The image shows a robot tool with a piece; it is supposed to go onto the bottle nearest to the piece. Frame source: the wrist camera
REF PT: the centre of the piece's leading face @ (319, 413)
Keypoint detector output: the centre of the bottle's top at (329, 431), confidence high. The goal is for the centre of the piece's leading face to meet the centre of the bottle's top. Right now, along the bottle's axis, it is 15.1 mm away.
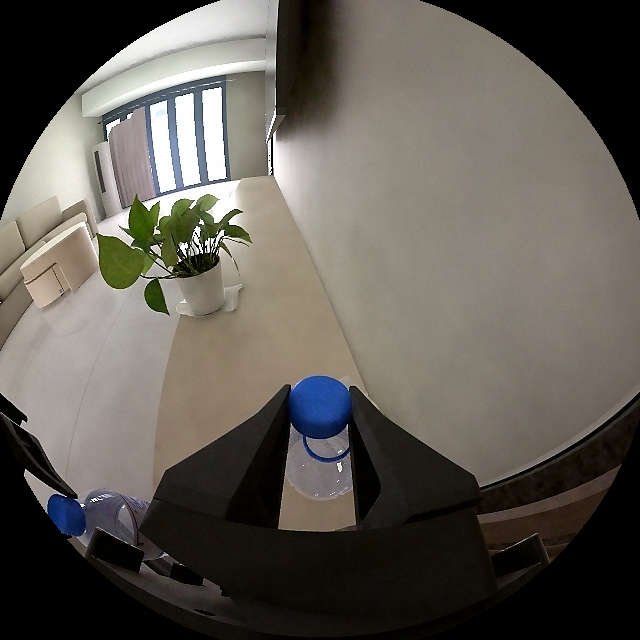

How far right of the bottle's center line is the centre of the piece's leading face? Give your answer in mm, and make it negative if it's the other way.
-6.4
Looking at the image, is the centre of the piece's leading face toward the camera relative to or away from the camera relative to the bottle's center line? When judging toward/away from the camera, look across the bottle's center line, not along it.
Away
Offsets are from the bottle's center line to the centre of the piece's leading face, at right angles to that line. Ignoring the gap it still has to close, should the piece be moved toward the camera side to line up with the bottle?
Yes
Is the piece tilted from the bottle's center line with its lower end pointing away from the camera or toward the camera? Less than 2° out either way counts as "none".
Toward
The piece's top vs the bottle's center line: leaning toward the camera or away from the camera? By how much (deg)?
9° away
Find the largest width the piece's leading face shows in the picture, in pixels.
61
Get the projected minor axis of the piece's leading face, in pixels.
50
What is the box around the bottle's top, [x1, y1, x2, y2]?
[306, 410, 353, 453]
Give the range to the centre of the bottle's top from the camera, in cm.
12.8 cm
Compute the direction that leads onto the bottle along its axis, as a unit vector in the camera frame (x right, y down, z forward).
[-0.03, 0.73, 0.68]
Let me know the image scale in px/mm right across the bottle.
1.9
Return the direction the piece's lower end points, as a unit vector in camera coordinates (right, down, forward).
[-0.03, 0.83, 0.56]
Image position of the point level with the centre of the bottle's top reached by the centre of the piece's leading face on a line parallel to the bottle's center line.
(318, 423)
